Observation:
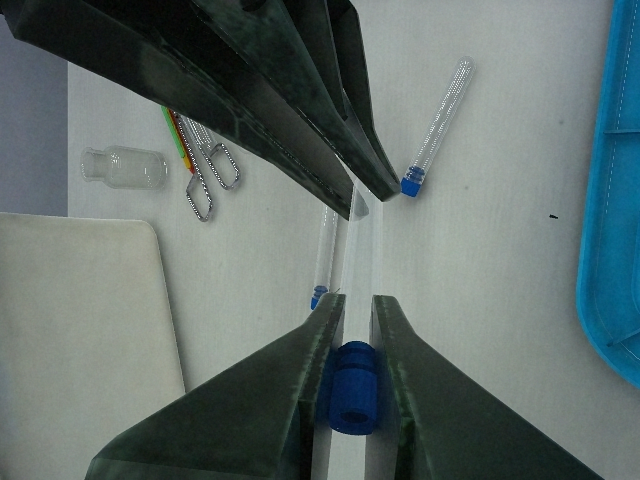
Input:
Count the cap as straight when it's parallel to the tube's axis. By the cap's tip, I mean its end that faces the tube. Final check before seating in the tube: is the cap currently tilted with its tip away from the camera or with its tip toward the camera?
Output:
It is tilted with its tip 5° toward the camera.
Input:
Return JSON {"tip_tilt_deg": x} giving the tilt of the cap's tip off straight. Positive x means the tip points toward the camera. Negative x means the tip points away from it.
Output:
{"tip_tilt_deg": 5}
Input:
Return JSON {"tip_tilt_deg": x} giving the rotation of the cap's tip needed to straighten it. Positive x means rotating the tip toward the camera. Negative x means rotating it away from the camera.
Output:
{"tip_tilt_deg": -5}
